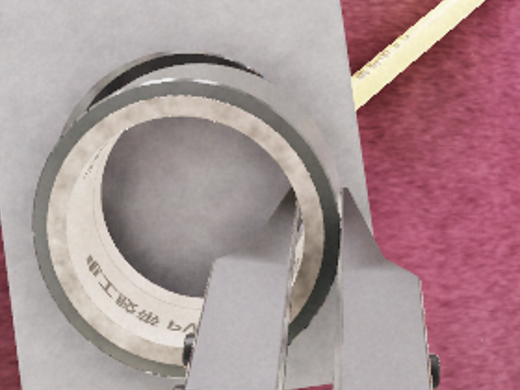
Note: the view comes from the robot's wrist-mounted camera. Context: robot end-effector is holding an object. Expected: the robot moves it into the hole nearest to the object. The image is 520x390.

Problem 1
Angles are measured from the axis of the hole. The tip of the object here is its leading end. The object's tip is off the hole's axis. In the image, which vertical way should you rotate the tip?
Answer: Down
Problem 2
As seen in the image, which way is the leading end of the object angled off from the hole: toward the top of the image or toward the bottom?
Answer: top
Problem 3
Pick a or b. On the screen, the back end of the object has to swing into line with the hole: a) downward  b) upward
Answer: b
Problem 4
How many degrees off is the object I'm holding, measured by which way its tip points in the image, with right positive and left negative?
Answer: 5°
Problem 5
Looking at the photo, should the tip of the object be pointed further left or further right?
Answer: It should be pointed further left.
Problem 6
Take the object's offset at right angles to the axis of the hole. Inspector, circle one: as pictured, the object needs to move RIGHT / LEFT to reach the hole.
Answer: Left
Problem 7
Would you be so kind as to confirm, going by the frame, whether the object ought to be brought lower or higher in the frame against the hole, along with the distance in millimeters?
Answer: Higher, 2.9 mm
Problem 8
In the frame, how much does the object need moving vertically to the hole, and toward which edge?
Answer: 2.9 mm, toward the top edge
